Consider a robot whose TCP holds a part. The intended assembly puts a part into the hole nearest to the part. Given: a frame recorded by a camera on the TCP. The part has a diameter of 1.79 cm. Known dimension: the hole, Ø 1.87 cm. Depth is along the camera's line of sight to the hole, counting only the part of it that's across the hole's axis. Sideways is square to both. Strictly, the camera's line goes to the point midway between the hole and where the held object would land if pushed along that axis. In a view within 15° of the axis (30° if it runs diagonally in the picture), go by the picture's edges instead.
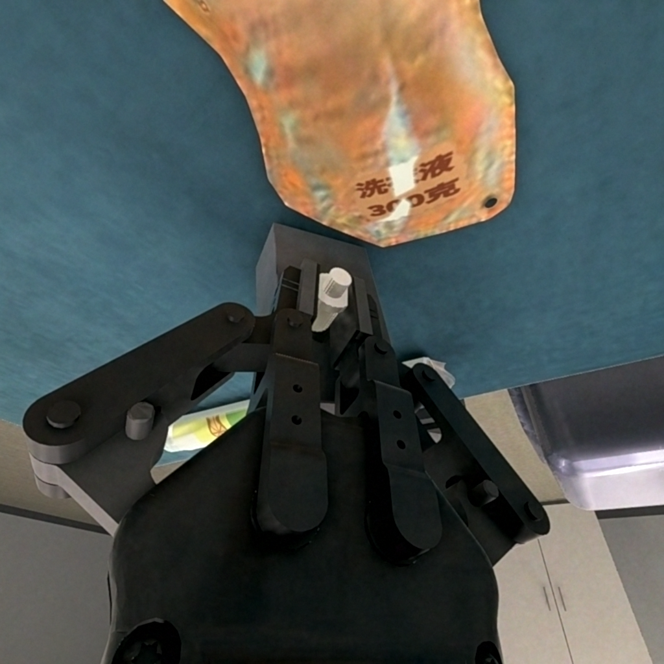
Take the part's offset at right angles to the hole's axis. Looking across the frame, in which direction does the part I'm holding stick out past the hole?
To the left.
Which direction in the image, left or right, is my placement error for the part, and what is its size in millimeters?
Left, 4 mm
